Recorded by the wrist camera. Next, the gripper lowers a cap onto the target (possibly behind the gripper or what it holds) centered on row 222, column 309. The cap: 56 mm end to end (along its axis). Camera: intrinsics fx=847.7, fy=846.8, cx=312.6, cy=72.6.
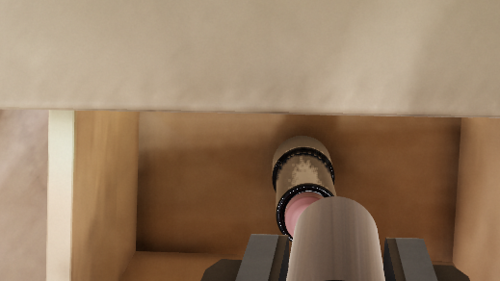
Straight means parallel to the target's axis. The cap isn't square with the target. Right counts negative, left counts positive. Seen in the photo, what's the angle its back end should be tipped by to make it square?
-3°
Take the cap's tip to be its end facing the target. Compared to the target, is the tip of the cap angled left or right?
Right.
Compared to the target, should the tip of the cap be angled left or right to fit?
Left.
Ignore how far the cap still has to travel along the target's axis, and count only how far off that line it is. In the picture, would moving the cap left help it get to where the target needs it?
Yes
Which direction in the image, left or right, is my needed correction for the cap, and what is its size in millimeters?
Left, 5.4 mm
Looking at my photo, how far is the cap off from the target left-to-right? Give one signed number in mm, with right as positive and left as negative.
+5.4 mm
